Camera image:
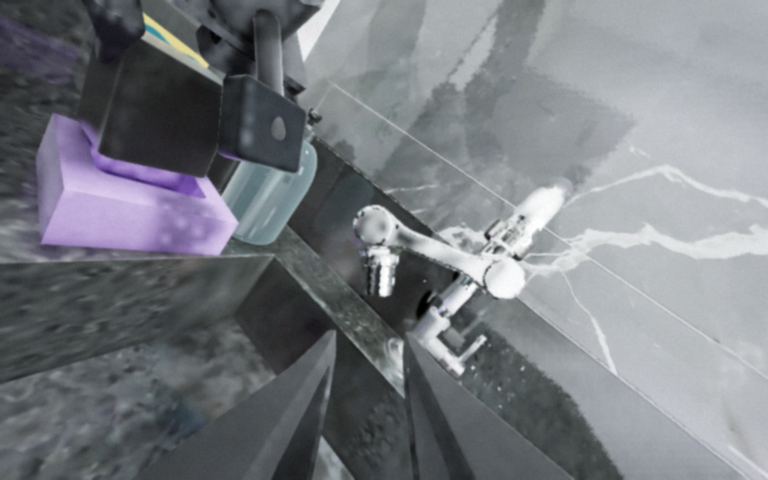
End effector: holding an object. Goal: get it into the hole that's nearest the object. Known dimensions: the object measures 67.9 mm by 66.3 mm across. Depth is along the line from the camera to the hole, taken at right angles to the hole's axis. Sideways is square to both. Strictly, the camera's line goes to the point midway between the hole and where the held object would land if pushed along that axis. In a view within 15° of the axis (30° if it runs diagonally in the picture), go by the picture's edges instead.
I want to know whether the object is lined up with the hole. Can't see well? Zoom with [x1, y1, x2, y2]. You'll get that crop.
[0, 0, 280, 280]
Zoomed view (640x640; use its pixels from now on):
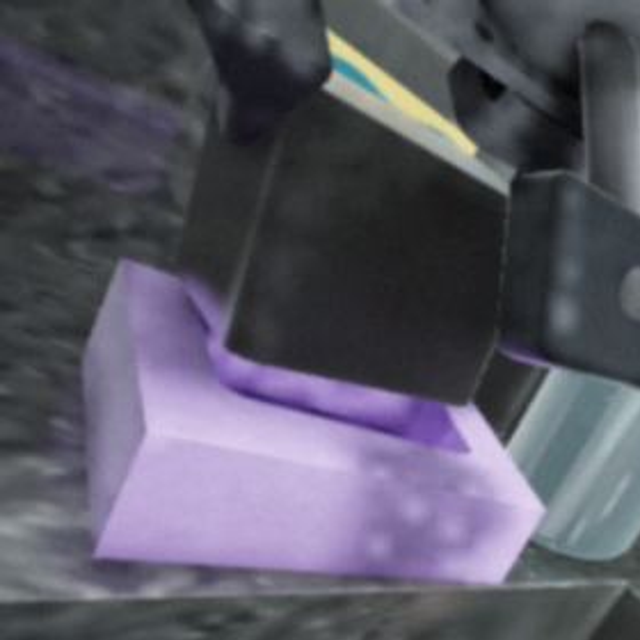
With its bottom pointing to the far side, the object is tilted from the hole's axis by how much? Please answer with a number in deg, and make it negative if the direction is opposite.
2
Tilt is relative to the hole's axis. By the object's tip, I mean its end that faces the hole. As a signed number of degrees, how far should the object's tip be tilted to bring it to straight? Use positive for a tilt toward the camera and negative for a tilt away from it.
+2°
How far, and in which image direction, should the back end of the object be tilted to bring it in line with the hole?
5° to the right
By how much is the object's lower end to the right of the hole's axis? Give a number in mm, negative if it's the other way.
-7.2
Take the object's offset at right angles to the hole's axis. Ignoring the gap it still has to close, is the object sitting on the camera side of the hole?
No
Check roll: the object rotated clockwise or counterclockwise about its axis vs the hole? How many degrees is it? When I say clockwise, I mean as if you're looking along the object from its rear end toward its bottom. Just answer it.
counterclockwise, 7°
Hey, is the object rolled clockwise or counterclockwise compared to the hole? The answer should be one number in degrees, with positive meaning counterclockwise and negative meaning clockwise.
7
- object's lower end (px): [337, 343]
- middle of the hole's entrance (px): [347, 385]
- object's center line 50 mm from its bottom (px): [379, 222]
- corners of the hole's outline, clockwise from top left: [194, 299], [427, 380], [476, 457], [220, 391]
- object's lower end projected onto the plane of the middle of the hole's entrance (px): [326, 366]
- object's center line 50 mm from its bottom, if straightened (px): [394, 230]
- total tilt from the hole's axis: 5°
